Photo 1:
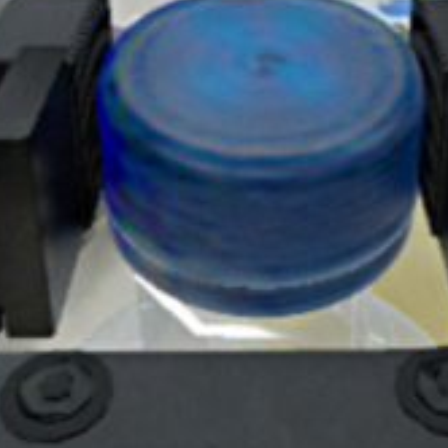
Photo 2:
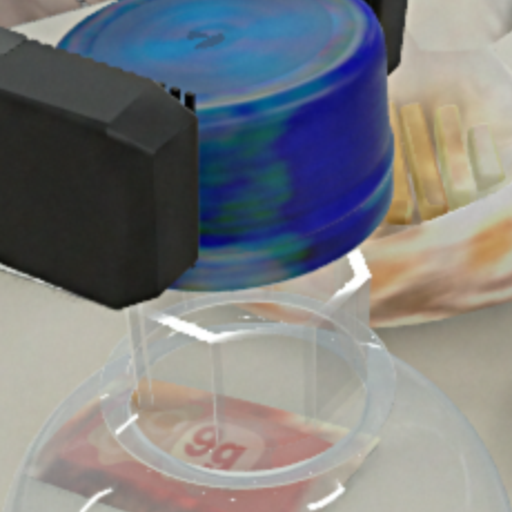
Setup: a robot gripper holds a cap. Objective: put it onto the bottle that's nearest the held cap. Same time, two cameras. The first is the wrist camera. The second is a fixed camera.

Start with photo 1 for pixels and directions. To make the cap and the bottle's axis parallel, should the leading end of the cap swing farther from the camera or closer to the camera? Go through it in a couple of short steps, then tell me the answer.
Leading end at (259, 196)
10 mm back along its center line: (260, 121)
If it were straight, that would be at (258, 117)
The difference has a component of 3.9 px closer to the camera
At about 5.91 px/mm, that's 3.9 / 5.91 = 0.7 mm
Its top leans asin(0.7 / 10) = 4° that way, so its leading end points farther from the camera
=> closer
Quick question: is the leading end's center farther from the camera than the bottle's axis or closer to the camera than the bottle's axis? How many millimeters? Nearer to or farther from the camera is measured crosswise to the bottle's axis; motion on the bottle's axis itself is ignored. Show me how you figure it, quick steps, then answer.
Photo 1: leading end at (259, 196), bottle at (256, 248)
Photo 2: leading end at (232, 201), bottle at (241, 264)
Let g be the gap along the axis, d the offset away from photo 1's camera, and s the offset to the right in photo 1
s ≈ 0.3 mm
In photo 1 it looks 5.1 mm out along the axis: 0.73 g + 0.68 d = 5.1
In photo 2 it looks 6.1 mm out along the axis: 0.82 g - 0.31 d - 0.48 s = 6.1
Solving: g = 7.4 mm, d = -0.5 mm
=> closer, 0.5 mm
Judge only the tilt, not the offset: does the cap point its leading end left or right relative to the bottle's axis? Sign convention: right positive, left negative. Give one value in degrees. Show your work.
Leading end at (259, 196)
10 mm back along its center line: (260, 121)
If it were straight, that would be at (258, 117)
The difference has a component of 1.9 px right
At about 10.25 px/mm, that's 1.9 / 10.25 = 0.2 mm
Its top leans asin(0.2 / 10) = 1° that way, so its leading end points left
=> -1
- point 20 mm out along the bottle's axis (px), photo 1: (255, 93)
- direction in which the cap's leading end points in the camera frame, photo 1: [-0.02, 0.85, 0.53]
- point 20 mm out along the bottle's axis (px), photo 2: (233, 84)
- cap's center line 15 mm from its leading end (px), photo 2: (214, 58)
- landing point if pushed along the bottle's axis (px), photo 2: (235, 264)
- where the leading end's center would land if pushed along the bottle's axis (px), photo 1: (259, 251)
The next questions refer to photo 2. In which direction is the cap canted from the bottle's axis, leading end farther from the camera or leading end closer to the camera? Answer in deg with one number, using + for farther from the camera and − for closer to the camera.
-1
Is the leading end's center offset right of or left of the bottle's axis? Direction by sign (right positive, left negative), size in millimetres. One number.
-0.6
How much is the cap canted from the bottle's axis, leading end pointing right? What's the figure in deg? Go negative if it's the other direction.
4
